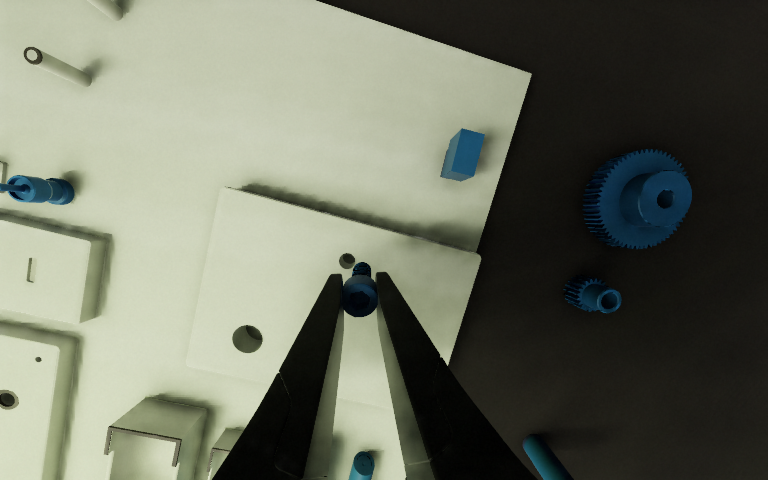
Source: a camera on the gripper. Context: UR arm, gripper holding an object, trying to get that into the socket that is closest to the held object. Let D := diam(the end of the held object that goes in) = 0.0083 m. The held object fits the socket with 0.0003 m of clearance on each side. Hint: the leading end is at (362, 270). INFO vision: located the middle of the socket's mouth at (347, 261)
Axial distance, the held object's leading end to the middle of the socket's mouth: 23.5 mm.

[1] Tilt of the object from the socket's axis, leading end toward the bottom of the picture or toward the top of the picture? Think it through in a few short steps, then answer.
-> Leading end at (362, 270)
20 mm back along its center line: (360, 289)
If it were straight, that would be at (359, 282)
The difference has a component of 7.2 px toward the bottom of the picture
At about 2.6 px/mm, that's 7.2 / 2.6 = 2.8 mm
Its back end leans asin(2.8 / 20) = 8° that way, so its leading end points toward the top of the picture
Final answer: up
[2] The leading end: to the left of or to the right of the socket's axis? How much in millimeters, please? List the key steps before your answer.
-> Leading end at (362, 270), socket at (347, 261)
Gap along the axis ≈ 23.5 mm
Pushed straight in, it lands at (364, 260)
Its miss has a component of 16.9 px right
Scale that way ≈ 1.78 px/mm
Offset = 16.9 / 1.78 = 9.5 mm
Final answer: right, 9.5 mm
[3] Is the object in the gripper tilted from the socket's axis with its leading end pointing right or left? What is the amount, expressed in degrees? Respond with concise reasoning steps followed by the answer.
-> Leading end at (362, 270)
20 mm back along its center line: (360, 289)
If it were straight, that would be at (359, 282)
The difference has a component of 0.8 px right
At about 2.69 px/mm, that's 0.8 / 2.69 = 0.3 mm
Its back end leans asin(0.3 / 20) = 1° that way, so its leading end points left
Final answer: left, 1°
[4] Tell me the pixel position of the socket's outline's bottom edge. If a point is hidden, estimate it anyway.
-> (347, 269)
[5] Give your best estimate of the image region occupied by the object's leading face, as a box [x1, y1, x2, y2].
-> [353, 261, 371, 278]
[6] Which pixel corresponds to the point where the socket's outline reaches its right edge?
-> (355, 261)
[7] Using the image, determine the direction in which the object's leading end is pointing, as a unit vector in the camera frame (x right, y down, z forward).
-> [-0.06, -0.24, 0.97]
